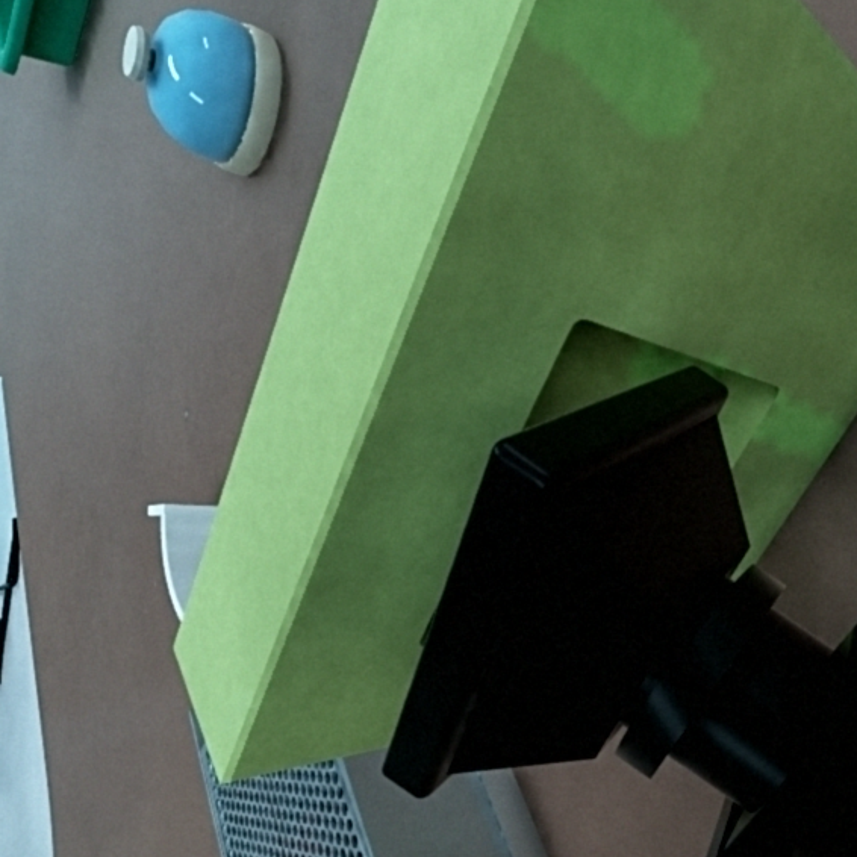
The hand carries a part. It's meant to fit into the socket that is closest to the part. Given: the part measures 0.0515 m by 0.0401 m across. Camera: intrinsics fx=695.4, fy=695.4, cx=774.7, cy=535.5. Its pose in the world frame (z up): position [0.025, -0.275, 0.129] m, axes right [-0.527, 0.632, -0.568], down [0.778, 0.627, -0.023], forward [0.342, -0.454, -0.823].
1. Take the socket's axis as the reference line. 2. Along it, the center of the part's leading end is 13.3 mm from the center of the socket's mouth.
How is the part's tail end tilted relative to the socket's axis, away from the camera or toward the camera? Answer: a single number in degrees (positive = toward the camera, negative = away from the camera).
-21
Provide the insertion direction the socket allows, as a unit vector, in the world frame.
[0.00, -1.00, 0.00]
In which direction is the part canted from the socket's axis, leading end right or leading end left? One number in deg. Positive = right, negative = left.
-15
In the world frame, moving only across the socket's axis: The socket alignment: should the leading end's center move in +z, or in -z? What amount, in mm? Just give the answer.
22 mm -z
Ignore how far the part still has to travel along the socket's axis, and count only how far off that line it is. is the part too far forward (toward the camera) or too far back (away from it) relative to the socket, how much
too far forward, 18 mm
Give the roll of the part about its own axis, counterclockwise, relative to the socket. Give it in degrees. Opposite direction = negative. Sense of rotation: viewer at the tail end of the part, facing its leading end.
10
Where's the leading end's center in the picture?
(541, 556)
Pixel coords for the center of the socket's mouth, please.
(613, 508)
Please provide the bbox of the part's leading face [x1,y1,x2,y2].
[373, 358, 692, 774]
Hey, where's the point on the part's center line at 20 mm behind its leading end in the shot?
(668, 647)
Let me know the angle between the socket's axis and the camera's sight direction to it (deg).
52
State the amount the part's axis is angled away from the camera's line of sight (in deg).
73
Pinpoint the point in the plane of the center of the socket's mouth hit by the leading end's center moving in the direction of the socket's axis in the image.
(494, 493)
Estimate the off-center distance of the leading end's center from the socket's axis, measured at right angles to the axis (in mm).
22
